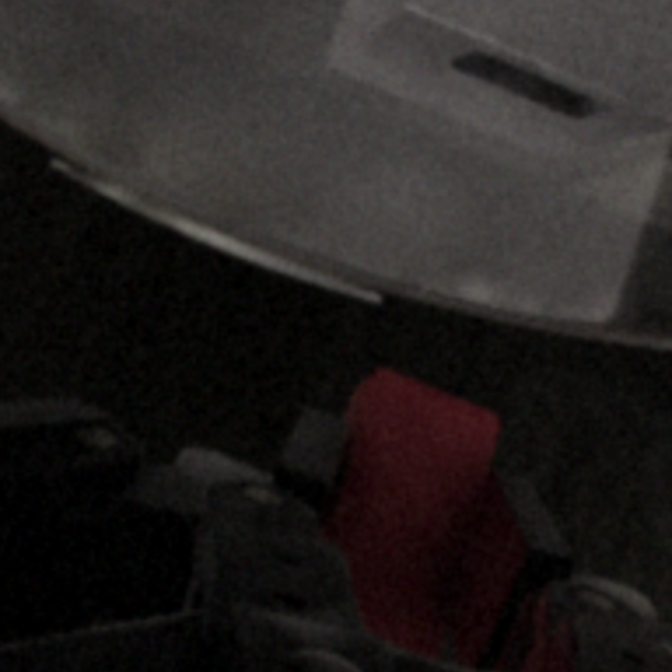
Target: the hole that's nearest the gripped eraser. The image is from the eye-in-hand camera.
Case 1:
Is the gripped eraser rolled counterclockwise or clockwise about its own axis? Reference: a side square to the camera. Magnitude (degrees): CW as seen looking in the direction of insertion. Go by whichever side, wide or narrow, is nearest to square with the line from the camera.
Clockwise, 17 deg
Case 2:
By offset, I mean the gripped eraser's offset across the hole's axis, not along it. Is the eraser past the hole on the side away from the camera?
Yes
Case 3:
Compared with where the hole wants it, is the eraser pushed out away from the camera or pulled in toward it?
Pushed out
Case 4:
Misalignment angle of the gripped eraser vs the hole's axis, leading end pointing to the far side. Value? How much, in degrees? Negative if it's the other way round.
26
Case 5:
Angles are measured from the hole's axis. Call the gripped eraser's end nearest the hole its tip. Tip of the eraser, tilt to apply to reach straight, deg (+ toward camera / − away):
26°
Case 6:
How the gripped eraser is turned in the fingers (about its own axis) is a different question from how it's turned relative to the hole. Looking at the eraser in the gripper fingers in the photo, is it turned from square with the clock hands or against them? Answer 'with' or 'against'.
with
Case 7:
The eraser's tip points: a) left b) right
a
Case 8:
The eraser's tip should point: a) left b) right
b
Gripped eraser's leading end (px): [429, 398]
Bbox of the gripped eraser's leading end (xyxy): [354, 359, 506, 434]
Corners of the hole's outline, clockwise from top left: [446, 65], [476, 49], [618, 109], [579, 120]
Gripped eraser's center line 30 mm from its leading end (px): [377, 577]
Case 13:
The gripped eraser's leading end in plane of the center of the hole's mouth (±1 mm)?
No
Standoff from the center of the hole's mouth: 50 mm
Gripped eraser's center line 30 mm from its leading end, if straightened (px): [366, 578]
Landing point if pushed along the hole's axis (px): [528, 99]
